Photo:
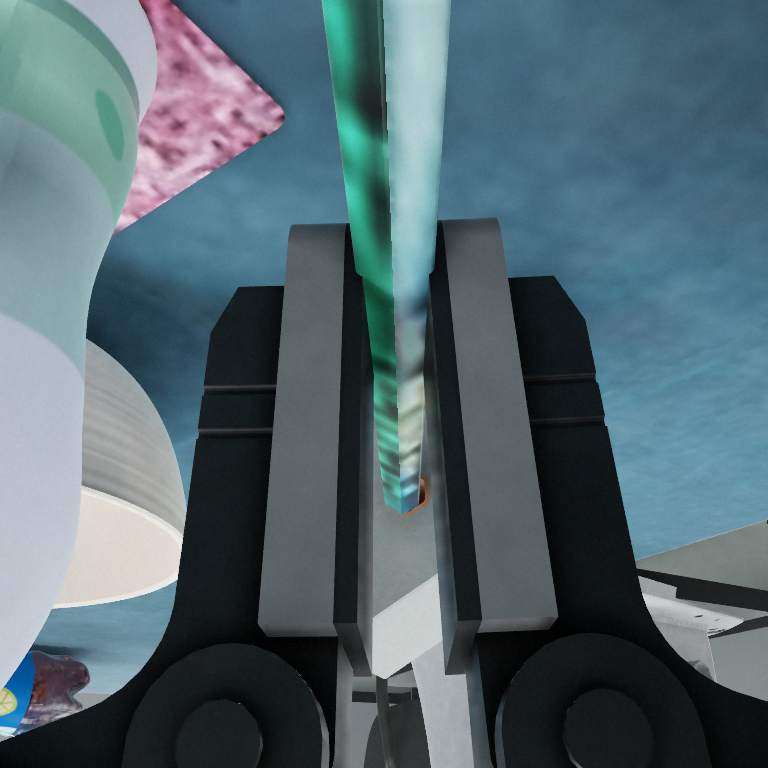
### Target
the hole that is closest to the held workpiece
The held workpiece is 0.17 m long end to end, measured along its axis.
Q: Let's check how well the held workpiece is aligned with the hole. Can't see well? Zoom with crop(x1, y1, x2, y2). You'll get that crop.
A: crop(320, 420, 450, 550)
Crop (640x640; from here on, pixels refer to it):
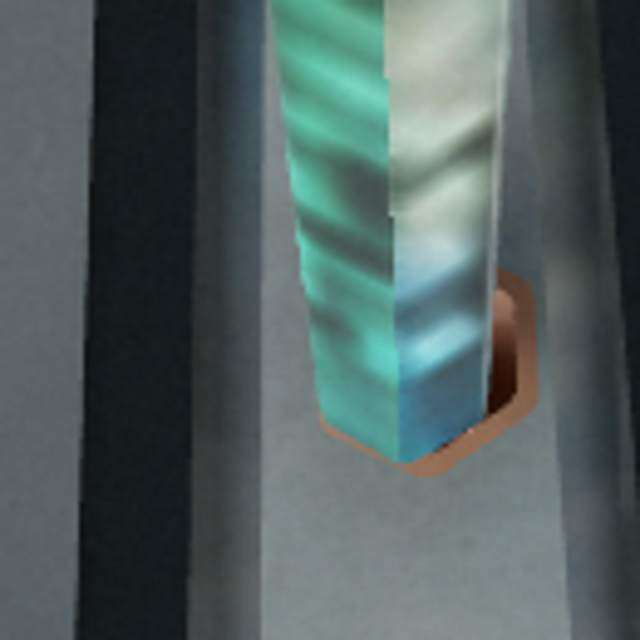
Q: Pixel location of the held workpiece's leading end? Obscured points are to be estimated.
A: [402, 375]
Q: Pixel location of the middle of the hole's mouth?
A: [426, 355]
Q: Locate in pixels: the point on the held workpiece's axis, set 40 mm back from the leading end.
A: [394, 77]
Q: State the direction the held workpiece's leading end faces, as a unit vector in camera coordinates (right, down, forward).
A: [0.03, 0.37, 0.93]
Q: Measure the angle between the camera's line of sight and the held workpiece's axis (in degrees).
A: 13.0 degrees
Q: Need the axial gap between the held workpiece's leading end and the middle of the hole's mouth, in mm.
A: 3.4 mm
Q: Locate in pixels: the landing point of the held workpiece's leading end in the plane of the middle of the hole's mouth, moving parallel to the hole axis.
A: [424, 402]
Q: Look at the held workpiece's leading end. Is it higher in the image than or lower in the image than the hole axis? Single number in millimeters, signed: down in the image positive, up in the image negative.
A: 2.0
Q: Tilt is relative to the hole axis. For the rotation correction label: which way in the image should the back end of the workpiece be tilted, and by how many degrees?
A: Left, 14.6°
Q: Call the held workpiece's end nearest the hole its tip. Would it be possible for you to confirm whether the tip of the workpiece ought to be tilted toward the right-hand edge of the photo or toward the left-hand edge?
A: It ought to be tilted toward the right-hand edge.
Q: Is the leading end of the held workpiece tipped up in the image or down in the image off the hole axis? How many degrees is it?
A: up, 7.3 degrees
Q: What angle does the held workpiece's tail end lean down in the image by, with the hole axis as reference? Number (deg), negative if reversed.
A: 7.3
